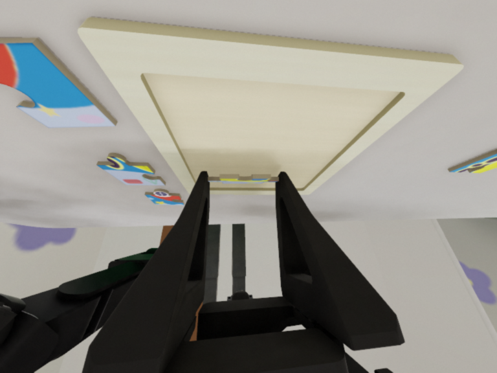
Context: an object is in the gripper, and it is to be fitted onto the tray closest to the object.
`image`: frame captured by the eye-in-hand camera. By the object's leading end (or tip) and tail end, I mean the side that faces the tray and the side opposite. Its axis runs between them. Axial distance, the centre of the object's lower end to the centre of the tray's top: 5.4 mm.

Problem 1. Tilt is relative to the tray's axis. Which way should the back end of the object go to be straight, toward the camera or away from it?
Toward the camera, by 19.8°.
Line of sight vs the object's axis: 82.2°
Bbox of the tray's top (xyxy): [138, 65, 406, 188]
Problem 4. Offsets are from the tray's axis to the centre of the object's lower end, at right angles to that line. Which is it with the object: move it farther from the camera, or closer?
Move it closer to the camera, 14 mm.
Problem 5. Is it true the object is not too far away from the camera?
No
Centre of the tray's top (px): (261, 157)
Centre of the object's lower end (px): (243, 177)
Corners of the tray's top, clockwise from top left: (138, 65), (406, 86), (302, 188), (198, 187)
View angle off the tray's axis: 55.2°
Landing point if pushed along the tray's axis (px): (243, 170)
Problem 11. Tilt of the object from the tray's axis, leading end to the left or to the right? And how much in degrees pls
Right, 2.0°
